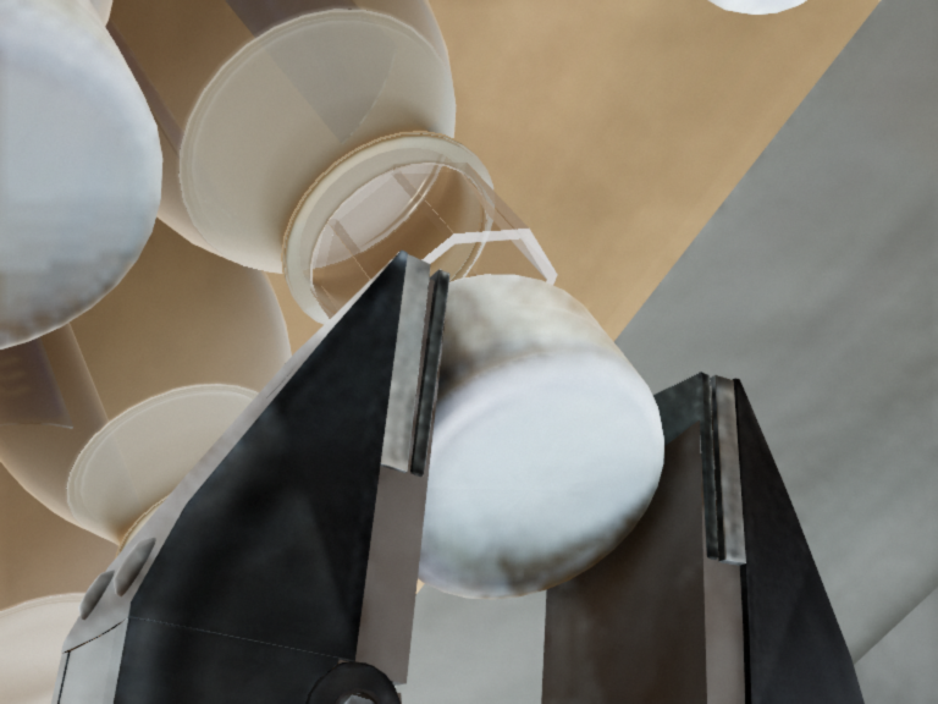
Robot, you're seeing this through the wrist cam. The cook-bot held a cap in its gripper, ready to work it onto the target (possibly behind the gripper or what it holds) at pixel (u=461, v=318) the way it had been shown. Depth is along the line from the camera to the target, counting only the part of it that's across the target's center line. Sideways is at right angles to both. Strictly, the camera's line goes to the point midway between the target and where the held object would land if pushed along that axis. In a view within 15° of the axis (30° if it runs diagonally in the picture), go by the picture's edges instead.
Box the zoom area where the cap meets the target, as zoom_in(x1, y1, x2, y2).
zoom_in(240, 50, 780, 590)
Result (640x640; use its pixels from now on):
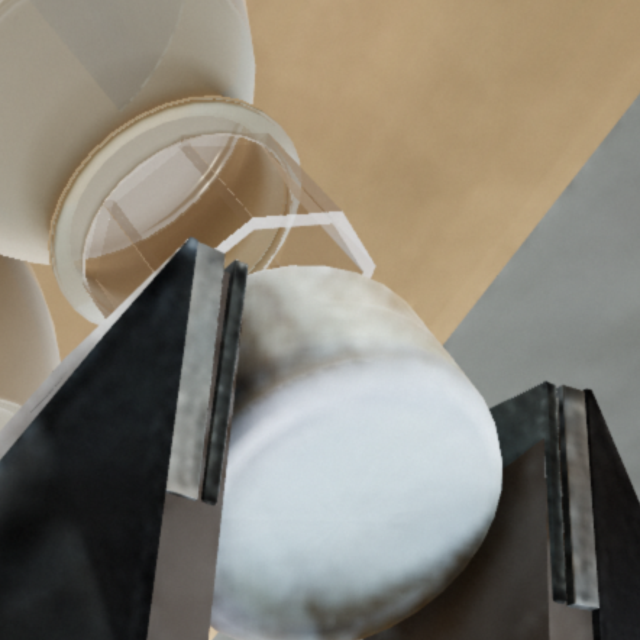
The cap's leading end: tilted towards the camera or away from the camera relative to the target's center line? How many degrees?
Away, 20.9 degrees
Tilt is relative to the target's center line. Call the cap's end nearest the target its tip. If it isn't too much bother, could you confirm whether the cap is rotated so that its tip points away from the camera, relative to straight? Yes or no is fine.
Yes
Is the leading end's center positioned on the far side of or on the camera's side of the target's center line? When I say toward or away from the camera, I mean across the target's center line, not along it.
Far side
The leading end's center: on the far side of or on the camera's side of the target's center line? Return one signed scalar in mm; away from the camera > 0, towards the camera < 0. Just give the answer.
3.5
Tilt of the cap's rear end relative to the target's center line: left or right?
Left
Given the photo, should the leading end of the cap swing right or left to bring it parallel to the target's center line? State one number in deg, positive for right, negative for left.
-4.4
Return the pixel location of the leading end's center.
(283, 412)
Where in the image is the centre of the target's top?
(262, 318)
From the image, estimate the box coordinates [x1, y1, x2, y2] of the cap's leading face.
[120, 261, 436, 543]
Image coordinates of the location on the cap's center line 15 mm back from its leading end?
(331, 499)
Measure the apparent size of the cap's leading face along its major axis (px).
328 px
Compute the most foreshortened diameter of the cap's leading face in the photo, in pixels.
267 px
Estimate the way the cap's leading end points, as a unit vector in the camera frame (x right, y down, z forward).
[-0.27, -0.47, 0.84]
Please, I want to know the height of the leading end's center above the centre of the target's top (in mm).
8.3 mm
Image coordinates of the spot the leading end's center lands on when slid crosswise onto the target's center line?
(304, 371)
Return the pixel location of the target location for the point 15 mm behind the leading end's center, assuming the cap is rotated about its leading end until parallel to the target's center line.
(365, 521)
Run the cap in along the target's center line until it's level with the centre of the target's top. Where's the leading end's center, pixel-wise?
(243, 358)
